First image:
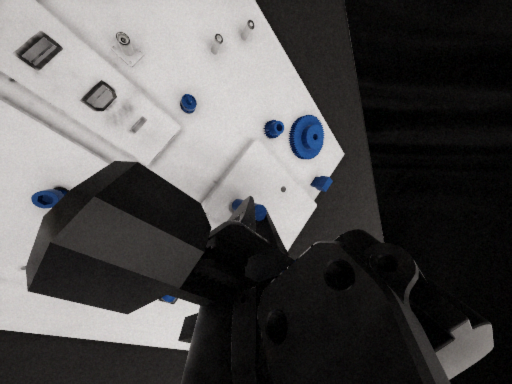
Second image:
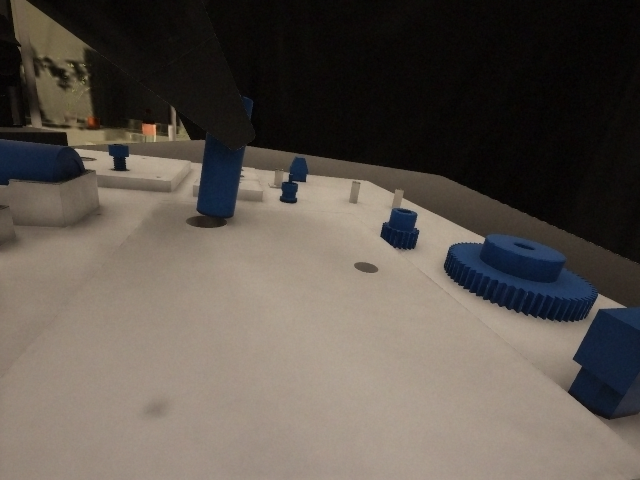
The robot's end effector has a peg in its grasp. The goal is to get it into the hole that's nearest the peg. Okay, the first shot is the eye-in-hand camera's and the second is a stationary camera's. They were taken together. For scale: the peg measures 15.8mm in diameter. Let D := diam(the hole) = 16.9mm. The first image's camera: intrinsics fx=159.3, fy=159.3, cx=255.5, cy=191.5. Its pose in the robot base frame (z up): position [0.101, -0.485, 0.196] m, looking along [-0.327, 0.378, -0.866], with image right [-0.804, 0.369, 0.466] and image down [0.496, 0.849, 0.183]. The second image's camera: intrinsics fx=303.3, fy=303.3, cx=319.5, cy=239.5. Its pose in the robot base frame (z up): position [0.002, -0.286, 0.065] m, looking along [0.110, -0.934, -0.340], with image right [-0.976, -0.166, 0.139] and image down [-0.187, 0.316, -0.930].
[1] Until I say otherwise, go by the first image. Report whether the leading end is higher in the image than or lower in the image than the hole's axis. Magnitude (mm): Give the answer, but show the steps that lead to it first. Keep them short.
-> Leading end at (237, 205), hole at (235, 207)
Gap along the axis ≈ 3.7 mm
Pushed straight in, it lands at (236, 204)
Its miss has a component of 2.4 px up in the image
Scale that way ≈ 0.79 px/mm
Offset = 2.4 / 0.79 = 3.0 mm
Answer: higher, 3.0 mm
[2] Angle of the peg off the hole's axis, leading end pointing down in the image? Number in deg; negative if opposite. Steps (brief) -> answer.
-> Leading end at (237, 205)
30 mm back along its center line: (249, 209)
If it were straight, that would be at (248, 212)
The difference has a component of 3.0 px up in the image
At about 0.93 px/mm, that's 3.0 / 0.93 = 3.2 mm
Its rear end leans asin(3.2 / 30) = 6° that way, so its leading end points down in the image
Answer: 6
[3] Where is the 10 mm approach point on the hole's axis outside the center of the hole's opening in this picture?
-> (238, 209)
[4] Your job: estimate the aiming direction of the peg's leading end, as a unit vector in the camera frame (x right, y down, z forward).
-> [-0.51, -0.07, 0.86]
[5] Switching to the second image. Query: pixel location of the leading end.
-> (215, 213)
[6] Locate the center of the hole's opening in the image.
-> (206, 221)
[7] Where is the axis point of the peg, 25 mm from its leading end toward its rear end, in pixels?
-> (224, 156)
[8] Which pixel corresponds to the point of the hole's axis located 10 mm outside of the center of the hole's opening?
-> (207, 199)
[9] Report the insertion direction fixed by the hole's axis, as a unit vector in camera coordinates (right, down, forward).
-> [-0.14, 0.93, 0.34]
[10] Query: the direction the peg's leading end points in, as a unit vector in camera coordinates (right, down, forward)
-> [-0.24, 0.93, 0.28]
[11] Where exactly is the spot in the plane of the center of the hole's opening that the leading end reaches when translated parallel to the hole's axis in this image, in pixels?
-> (215, 221)
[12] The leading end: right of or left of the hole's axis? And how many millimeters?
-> right, 3.4 mm
